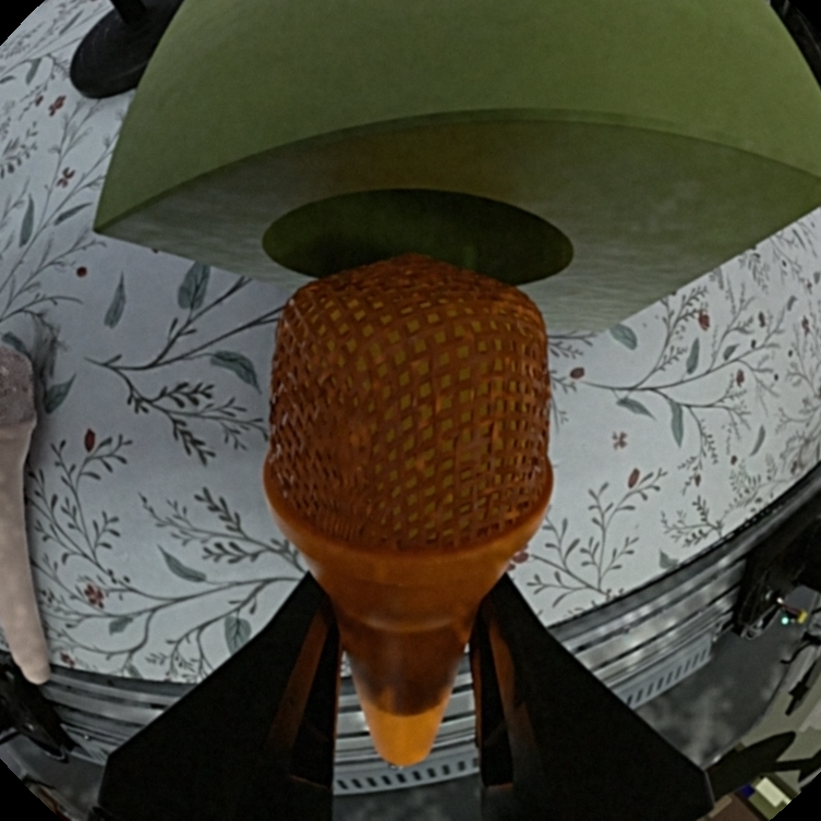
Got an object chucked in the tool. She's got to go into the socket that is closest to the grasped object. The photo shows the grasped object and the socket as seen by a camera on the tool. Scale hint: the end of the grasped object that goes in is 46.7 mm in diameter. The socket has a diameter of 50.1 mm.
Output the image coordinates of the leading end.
(413, 252)
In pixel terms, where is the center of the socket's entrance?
(417, 258)
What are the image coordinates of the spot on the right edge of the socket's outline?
(562, 271)
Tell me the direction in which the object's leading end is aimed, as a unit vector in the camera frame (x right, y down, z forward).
[0.03, -0.91, -0.42]
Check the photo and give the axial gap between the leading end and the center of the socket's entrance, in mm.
1.7 mm
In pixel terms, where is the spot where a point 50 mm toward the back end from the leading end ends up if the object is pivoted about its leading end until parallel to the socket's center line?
(401, 584)
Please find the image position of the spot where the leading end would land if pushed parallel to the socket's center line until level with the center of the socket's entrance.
(414, 241)
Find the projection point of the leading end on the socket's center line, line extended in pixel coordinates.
(417, 268)
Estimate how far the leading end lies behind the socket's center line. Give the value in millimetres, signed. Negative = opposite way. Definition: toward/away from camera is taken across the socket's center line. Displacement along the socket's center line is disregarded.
-8.6
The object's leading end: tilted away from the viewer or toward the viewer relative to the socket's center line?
toward
